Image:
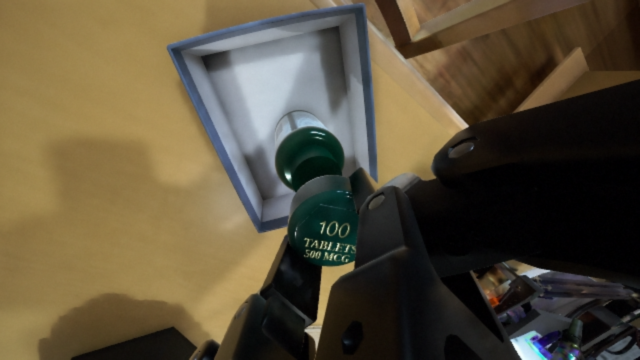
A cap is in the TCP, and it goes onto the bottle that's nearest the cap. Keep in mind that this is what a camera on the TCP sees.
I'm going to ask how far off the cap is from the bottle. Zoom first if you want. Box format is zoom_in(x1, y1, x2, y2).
zoom_in(270, 150, 390, 270)
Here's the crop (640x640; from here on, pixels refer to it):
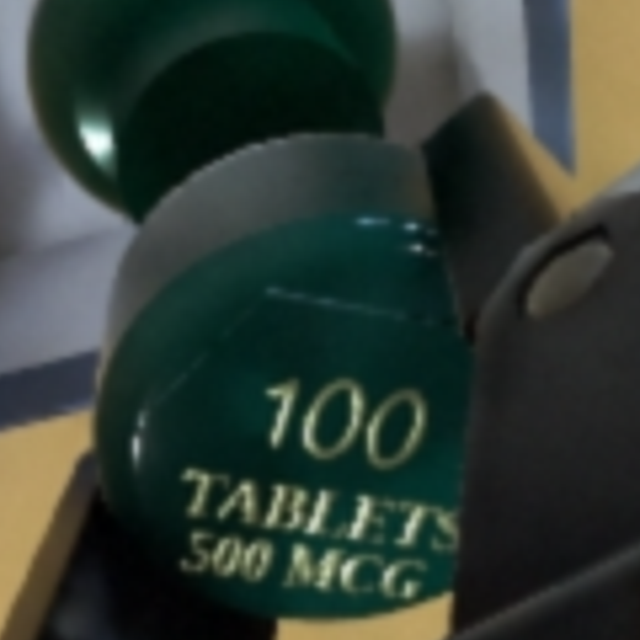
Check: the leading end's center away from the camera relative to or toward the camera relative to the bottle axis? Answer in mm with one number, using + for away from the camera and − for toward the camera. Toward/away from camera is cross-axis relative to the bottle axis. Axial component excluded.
4.1
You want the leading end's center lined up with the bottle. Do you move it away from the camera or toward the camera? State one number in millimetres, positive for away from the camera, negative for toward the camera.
-4.1
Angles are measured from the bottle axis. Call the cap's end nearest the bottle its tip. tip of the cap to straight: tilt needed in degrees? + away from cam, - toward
-6°
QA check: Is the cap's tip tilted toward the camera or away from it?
The tip is tilted 6° away from the camera.
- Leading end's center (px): (318, 324)
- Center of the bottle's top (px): (254, 159)
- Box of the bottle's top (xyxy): [116, 31, 385, 274]
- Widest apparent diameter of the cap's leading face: 422 px
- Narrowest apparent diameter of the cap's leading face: 354 px
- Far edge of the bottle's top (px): (296, 264)
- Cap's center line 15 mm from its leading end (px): (341, 427)
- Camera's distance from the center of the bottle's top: 11.9 cm
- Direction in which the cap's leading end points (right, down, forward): [-0.08, -0.41, 0.91]
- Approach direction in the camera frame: [-0.20, -0.46, 0.87]
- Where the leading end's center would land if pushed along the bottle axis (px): (264, 188)
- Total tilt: 8°
